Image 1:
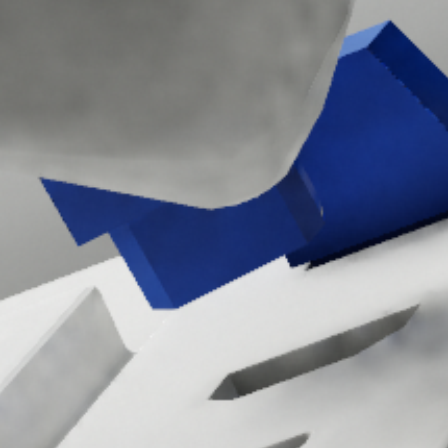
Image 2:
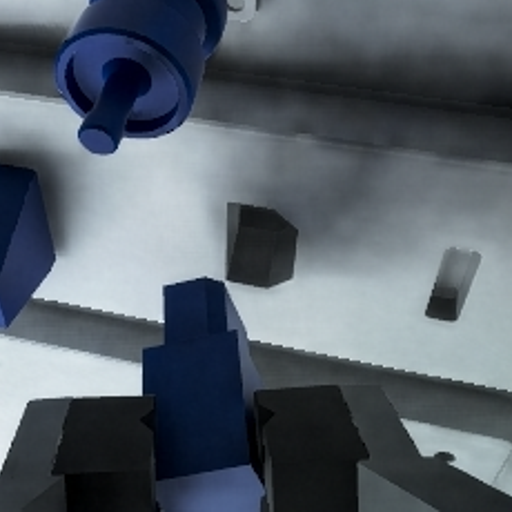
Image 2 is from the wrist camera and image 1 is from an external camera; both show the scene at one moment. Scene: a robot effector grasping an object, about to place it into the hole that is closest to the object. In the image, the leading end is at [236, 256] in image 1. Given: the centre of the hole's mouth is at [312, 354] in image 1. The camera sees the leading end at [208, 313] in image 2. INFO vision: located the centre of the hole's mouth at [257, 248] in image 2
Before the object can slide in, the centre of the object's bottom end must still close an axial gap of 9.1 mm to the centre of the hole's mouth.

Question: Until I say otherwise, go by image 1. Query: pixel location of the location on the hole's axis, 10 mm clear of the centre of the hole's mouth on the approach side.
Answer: [263, 248]
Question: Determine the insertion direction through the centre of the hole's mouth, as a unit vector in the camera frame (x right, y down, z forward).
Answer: [0.40, 0.90, 0.16]
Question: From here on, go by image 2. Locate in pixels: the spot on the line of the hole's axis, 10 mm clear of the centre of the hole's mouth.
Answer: [246, 307]
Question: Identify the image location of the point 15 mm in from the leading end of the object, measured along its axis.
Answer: [215, 416]
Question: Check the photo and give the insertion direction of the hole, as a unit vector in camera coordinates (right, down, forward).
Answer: [0.23, -0.63, 0.74]
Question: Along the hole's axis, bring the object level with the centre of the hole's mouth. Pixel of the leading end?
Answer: [220, 261]
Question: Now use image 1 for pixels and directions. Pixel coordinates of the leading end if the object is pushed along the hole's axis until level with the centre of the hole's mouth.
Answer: [279, 351]
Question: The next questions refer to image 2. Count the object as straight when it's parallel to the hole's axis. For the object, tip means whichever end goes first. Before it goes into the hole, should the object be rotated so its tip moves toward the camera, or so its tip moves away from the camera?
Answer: It should be rotated so its tip moves toward the camera.
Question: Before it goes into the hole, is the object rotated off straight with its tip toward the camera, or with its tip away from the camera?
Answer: It's rotated with its tip away from the camera.
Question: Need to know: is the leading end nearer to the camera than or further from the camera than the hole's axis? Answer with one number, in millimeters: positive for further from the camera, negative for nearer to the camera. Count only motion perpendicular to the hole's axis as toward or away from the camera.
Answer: +5.2
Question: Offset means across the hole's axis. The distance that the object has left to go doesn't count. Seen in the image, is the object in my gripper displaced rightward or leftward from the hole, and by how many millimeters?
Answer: Leftward, 5.0 mm
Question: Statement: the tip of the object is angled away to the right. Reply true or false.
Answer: false
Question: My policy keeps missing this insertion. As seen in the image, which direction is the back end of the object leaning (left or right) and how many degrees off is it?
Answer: Right, 15 degrees
